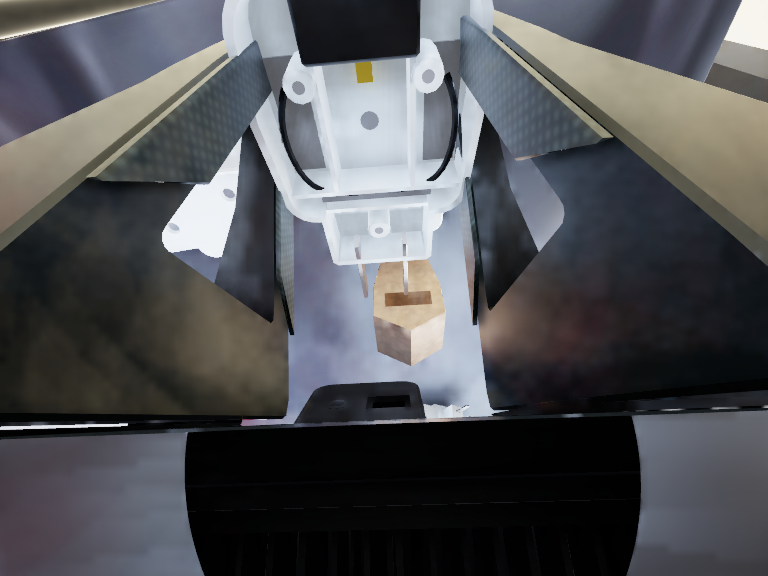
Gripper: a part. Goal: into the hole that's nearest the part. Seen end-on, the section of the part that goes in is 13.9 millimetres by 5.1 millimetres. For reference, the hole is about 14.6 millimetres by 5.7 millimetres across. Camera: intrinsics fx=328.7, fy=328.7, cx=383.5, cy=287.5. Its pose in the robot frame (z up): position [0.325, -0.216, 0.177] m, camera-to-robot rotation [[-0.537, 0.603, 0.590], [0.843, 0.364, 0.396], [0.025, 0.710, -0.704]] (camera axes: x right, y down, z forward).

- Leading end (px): [385, 290]
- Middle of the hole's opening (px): [407, 298]
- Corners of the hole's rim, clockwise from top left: [384, 293], [430, 290], [432, 304], [384, 306]
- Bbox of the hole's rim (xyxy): [384, 290, 432, 306]
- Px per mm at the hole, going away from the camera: 2.4
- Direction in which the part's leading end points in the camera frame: [0.07, 0.61, 0.79]

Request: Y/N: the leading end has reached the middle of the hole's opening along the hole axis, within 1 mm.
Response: Yes
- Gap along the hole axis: 0.0010 m
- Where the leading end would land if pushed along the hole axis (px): [386, 292]
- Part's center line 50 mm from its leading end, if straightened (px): [371, 124]

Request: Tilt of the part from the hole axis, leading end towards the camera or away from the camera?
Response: Away

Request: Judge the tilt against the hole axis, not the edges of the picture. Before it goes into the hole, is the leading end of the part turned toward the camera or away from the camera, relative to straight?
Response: away

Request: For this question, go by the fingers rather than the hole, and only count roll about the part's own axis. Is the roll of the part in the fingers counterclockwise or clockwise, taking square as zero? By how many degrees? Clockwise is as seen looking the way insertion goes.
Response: Counterclockwise, 1°

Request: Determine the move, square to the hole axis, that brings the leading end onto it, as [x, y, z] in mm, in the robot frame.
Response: [-4.0, 5.4, 3.1]

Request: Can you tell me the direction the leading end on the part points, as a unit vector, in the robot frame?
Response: [0.80, 0.59, -0.12]

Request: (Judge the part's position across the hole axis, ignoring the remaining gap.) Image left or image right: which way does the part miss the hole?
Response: Image left

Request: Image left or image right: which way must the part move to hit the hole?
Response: Image right

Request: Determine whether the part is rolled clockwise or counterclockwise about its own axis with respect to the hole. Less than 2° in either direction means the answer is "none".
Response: none

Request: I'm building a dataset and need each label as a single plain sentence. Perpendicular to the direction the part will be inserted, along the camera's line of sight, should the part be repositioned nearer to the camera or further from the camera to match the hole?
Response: It should be repositioned nearer to the camera.

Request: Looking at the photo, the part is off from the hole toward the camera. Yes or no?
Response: No

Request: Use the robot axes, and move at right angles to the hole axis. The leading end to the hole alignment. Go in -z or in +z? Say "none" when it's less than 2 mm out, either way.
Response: +z
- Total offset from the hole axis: 0.0074 m
